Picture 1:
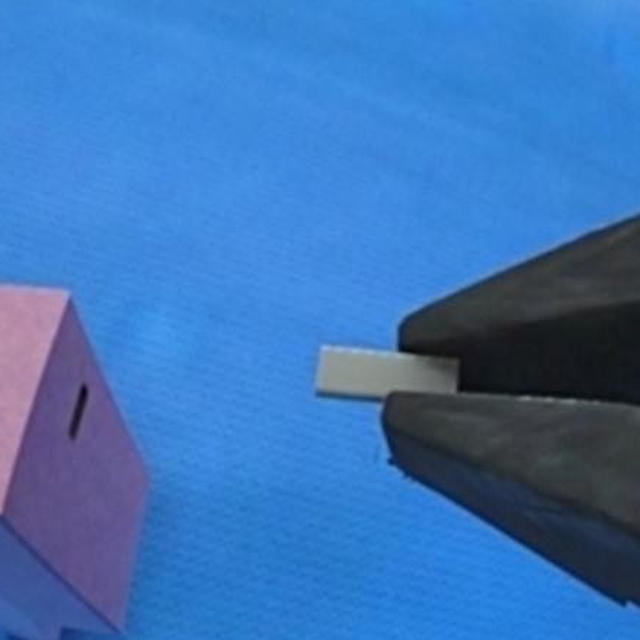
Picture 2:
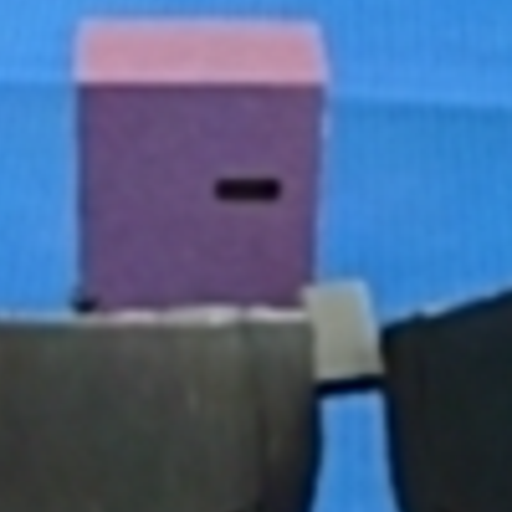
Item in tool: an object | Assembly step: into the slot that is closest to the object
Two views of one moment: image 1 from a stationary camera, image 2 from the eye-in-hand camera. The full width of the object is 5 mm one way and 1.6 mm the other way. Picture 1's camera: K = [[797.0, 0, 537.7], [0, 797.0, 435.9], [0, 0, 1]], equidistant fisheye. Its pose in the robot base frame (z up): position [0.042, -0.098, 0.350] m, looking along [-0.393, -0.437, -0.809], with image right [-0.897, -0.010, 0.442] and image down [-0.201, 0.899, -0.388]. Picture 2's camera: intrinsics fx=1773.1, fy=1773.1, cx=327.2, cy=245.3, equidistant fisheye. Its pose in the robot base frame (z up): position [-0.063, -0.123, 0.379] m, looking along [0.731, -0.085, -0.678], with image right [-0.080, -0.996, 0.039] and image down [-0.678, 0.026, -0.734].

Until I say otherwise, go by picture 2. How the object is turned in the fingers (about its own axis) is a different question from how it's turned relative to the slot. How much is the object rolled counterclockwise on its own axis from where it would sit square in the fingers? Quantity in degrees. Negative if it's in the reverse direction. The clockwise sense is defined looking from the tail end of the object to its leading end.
+0.1
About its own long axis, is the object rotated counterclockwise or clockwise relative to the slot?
Counterclockwise
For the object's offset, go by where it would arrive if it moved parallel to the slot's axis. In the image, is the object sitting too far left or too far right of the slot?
Right
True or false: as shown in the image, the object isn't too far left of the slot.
True
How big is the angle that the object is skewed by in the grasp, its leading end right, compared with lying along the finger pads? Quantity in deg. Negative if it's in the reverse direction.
-5.9
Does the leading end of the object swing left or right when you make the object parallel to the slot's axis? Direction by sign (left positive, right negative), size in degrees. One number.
-0.6
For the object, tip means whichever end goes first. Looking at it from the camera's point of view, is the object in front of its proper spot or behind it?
front
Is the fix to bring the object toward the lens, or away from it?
Away from the lens, 3 mm.
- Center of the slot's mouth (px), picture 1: (78, 412)
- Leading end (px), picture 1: (318, 371)
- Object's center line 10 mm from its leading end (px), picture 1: (424, 381)
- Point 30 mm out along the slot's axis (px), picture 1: (376, 445)
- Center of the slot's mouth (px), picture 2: (247, 190)
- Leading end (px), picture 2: (331, 293)
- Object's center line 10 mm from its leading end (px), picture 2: (345, 362)
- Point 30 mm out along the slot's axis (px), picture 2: (266, 379)
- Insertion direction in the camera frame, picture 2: [-0.09, -0.50, 0.86]
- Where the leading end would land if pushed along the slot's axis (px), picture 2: (308, 153)
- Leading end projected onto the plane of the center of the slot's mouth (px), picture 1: (83, 346)
